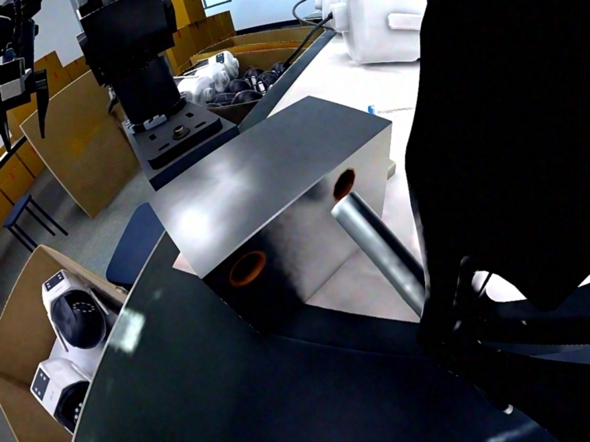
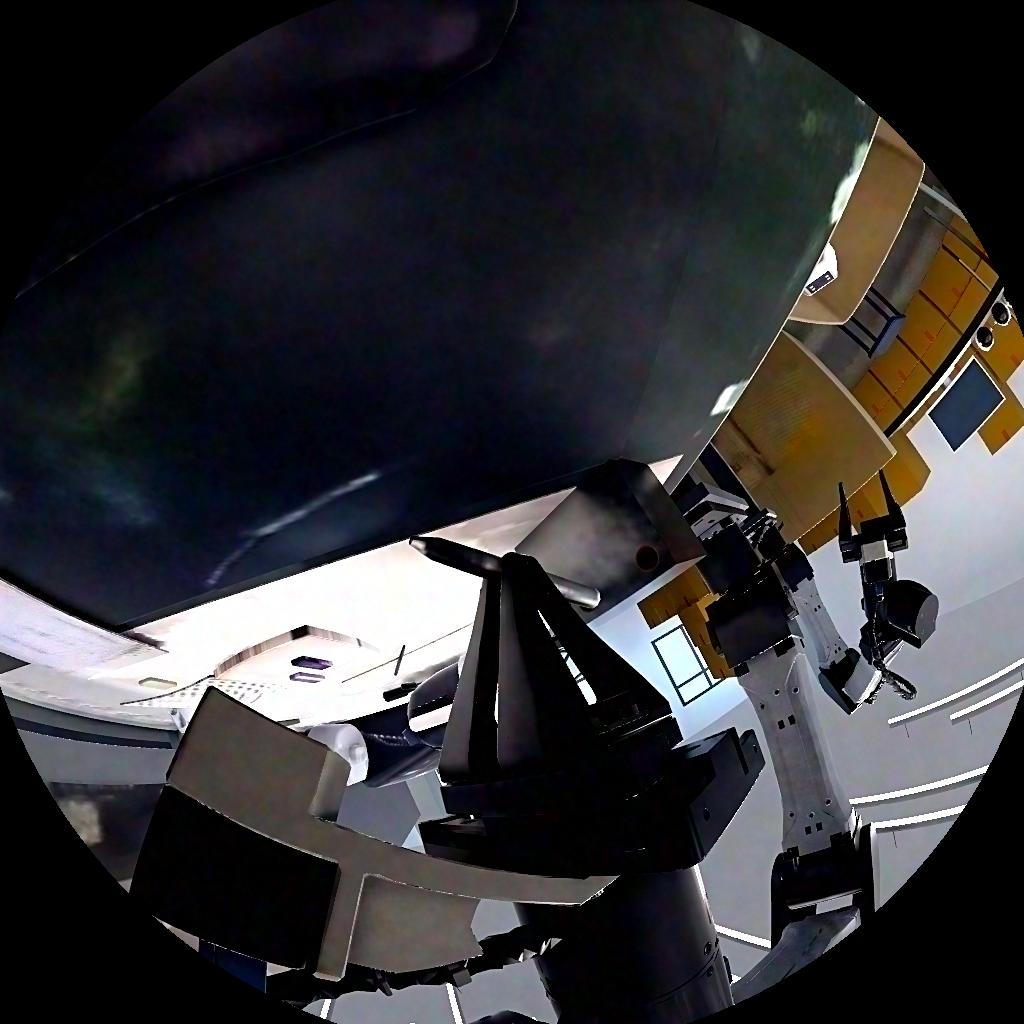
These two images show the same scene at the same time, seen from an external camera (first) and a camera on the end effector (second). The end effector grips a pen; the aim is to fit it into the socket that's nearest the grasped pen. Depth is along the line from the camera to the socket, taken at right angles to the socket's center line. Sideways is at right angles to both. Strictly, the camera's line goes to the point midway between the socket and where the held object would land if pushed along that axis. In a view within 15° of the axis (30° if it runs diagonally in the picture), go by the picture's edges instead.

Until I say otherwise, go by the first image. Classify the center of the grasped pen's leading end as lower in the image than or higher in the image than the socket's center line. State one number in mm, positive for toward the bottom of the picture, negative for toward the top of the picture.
5.0

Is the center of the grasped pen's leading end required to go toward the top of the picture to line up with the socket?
Yes

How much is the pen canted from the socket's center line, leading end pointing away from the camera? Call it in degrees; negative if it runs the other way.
-11

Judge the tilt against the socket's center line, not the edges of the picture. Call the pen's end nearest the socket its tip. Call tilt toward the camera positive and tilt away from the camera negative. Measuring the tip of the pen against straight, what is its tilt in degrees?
+11°

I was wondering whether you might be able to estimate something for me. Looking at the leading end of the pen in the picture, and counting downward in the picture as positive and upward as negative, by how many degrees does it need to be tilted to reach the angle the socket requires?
+17°

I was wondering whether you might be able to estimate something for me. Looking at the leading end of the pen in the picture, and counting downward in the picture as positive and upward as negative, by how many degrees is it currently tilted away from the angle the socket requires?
-17°

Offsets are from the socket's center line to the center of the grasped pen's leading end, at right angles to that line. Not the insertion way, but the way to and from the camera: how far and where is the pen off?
5.5 mm too close to the camera

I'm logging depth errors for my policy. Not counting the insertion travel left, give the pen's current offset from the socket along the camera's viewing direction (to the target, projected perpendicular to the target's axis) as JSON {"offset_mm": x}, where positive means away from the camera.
{"offset_mm": -5.5}
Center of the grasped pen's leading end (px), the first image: (343, 203)
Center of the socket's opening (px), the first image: (344, 184)
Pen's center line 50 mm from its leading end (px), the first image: (453, 334)
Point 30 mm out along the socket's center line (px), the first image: (429, 233)
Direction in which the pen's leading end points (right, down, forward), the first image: [-0.61, -0.73, 0.30]
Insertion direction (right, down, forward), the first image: [-0.69, -0.49, 0.54]
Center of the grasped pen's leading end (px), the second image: (592, 598)
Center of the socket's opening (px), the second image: (587, 601)
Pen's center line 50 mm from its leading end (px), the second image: (508, 572)
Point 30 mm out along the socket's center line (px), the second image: (544, 613)
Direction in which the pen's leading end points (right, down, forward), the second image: [0.76, 0.34, 0.55]
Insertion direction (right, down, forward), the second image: [0.74, 0.00, 0.67]
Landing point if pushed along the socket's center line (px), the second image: (598, 596)
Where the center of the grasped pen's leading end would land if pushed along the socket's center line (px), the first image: (329, 195)
